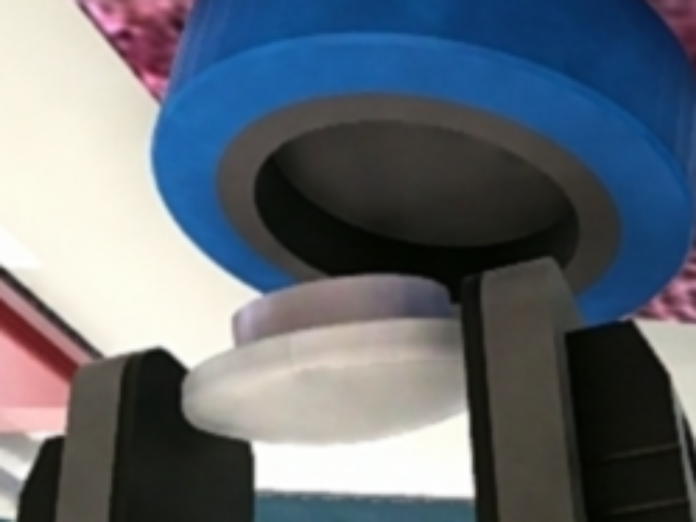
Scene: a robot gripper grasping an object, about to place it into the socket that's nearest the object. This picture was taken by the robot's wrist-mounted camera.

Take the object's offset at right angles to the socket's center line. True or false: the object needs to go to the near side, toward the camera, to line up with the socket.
False

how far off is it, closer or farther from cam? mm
closer, 1.8 mm

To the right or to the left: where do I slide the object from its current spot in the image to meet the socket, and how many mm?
To the right, 4.9 mm

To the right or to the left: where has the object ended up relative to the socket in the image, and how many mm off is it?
To the left, 4.9 mm

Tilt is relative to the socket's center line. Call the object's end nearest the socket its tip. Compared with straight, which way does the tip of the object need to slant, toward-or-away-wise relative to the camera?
Away from the camera

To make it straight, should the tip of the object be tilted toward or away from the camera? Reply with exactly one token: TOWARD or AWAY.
AWAY

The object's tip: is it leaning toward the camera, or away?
toward

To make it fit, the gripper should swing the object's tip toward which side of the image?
Right
